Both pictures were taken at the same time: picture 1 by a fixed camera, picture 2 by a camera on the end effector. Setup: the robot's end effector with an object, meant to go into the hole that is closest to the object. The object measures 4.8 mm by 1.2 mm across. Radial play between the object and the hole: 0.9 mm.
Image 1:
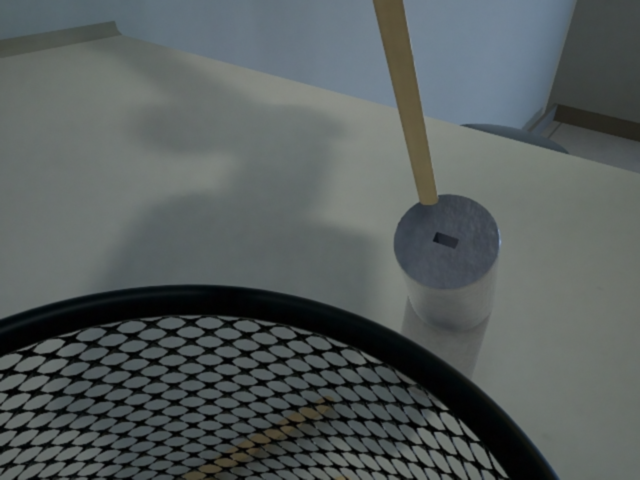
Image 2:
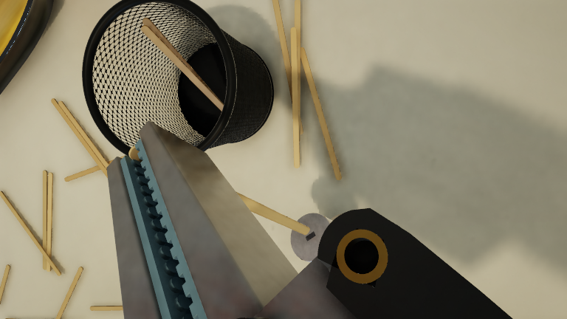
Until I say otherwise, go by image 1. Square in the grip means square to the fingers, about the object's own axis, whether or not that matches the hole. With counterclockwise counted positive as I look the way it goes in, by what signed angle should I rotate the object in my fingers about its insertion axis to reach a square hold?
-14°

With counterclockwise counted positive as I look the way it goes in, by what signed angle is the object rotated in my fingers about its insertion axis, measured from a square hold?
14°

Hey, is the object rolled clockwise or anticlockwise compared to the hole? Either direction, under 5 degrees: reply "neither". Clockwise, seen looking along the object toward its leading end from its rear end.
anticlockwise

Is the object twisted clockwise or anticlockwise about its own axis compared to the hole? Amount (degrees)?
anticlockwise, 25 degrees

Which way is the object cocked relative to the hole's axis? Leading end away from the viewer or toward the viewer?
toward

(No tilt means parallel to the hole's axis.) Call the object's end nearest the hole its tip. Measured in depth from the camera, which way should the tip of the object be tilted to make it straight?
Away from the camera

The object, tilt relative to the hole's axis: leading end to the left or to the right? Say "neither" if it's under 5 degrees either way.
neither

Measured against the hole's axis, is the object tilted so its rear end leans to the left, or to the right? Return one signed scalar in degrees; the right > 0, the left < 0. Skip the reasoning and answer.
-1

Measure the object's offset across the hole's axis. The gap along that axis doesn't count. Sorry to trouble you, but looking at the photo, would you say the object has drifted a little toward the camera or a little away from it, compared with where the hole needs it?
away

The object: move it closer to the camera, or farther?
Closer

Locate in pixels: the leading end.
(429, 203)

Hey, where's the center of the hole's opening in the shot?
(445, 240)

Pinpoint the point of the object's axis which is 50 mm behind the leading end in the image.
(404, 80)

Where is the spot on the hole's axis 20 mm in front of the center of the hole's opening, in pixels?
(442, 209)

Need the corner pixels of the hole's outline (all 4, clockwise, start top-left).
(436, 231), (459, 239), (455, 249), (432, 241)

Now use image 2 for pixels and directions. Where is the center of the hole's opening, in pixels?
(310, 236)

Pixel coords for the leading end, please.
(308, 231)

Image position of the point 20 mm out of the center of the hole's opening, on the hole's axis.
(293, 229)

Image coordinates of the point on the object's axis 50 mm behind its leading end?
(255, 207)

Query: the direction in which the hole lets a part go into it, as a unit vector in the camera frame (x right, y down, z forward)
[0.55, 0.39, 0.74]

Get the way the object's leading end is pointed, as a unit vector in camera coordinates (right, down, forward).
[0.52, 0.39, 0.76]

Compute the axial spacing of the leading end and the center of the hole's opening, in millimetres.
14 mm

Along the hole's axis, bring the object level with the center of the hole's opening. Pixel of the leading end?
(319, 236)

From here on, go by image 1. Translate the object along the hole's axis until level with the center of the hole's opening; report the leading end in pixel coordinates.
(433, 224)
